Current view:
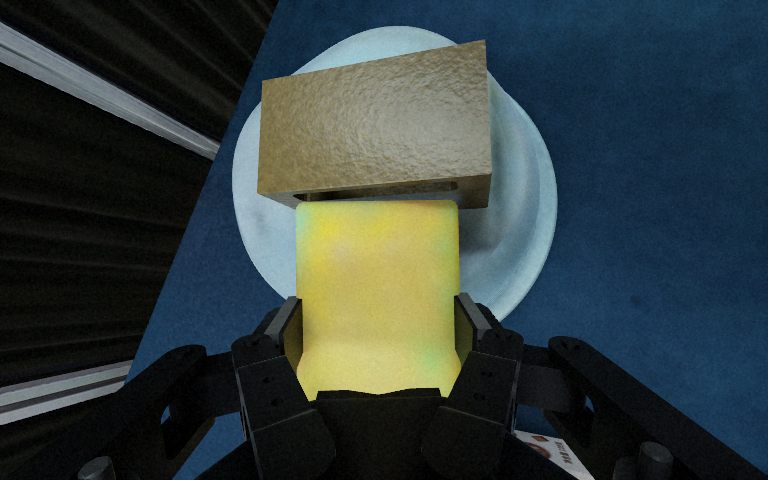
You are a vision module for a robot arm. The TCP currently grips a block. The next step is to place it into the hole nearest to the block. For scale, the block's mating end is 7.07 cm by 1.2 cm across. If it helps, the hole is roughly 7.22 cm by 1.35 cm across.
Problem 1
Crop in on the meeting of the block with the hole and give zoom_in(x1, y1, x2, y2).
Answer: zoom_in(230, 130, 540, 440)
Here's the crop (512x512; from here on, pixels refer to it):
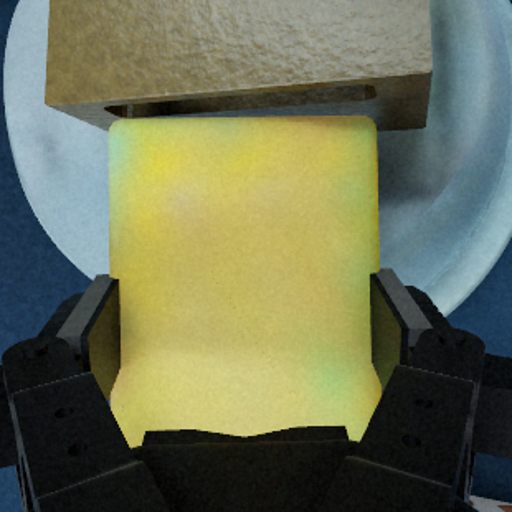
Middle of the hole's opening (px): (235, 103)
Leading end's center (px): (243, 117)
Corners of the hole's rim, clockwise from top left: (98, 106), (374, 83), (377, 99), (123, 119)
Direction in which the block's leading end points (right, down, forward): [-0.01, -1.00, 0.01]
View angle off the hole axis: 74°
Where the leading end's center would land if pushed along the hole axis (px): (243, 106)
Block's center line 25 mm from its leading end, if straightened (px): (243, 210)
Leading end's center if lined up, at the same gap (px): (235, 114)
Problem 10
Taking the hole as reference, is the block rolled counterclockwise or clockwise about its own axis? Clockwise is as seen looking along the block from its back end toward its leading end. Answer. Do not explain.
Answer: Clockwise
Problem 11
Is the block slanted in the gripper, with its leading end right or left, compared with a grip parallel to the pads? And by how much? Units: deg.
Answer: 1° right
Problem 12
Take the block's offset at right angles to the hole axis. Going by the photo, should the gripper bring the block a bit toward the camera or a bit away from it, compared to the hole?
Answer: A bit toward the camera, 3.4 mm.
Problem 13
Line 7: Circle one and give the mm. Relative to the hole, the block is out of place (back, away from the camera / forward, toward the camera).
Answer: Back, away from the camera, 3.4 mm
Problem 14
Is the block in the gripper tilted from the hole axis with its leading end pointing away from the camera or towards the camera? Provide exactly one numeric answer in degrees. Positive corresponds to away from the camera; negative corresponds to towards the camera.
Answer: -8
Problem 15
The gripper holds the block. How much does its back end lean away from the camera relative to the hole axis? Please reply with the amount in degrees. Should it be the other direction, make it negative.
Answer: 8
